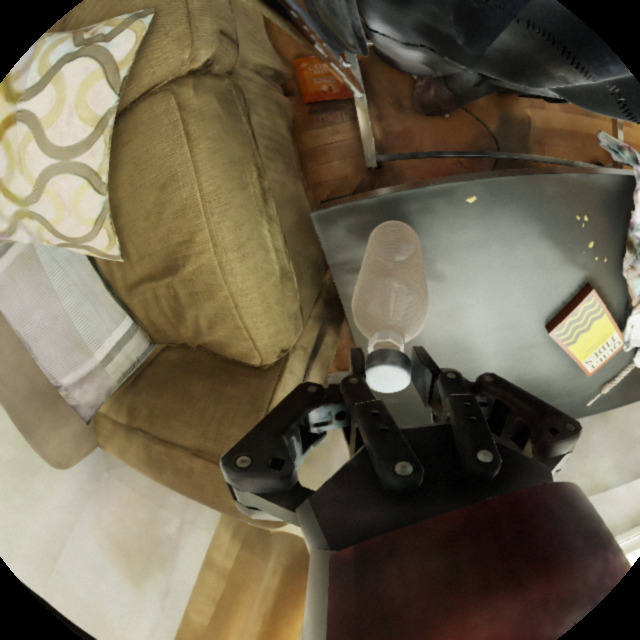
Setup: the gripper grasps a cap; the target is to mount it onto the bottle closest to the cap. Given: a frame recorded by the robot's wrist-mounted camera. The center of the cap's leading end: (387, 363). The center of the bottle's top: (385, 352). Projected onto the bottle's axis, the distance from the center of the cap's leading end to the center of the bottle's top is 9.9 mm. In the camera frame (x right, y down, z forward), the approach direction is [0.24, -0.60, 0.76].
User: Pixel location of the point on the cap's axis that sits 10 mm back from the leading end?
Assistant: (386, 376)

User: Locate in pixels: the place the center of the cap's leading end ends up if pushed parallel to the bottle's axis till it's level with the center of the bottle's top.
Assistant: (388, 352)

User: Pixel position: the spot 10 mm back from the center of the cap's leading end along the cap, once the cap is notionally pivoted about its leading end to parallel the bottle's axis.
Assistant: (386, 375)

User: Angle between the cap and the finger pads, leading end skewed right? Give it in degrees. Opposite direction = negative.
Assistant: 12

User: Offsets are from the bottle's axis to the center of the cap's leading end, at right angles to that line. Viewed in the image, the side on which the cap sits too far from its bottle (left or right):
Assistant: Right

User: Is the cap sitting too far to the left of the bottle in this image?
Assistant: No

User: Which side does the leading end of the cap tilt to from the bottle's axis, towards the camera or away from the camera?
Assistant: Towards

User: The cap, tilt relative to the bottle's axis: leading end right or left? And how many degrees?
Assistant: 0°
